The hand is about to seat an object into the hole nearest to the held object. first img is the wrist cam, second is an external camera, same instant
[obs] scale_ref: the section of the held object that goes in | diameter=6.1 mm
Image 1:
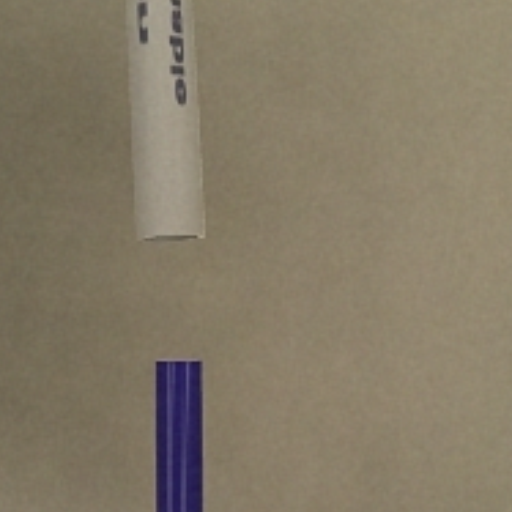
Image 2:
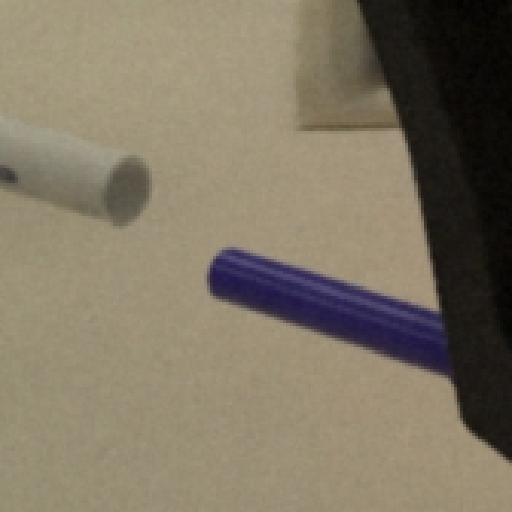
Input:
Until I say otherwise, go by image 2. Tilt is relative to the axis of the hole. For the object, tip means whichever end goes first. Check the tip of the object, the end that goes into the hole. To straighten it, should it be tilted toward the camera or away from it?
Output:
Toward the camera

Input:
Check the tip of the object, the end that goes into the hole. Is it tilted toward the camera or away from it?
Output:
Away from it

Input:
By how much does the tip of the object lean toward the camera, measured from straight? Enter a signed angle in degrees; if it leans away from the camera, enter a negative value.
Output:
-2.6°

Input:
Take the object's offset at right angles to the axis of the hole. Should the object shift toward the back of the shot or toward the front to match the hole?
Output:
Toward the front

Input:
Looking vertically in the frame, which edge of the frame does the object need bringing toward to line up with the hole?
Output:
The top edge

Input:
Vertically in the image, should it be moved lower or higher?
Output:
Higher

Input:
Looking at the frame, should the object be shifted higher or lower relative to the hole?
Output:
Higher
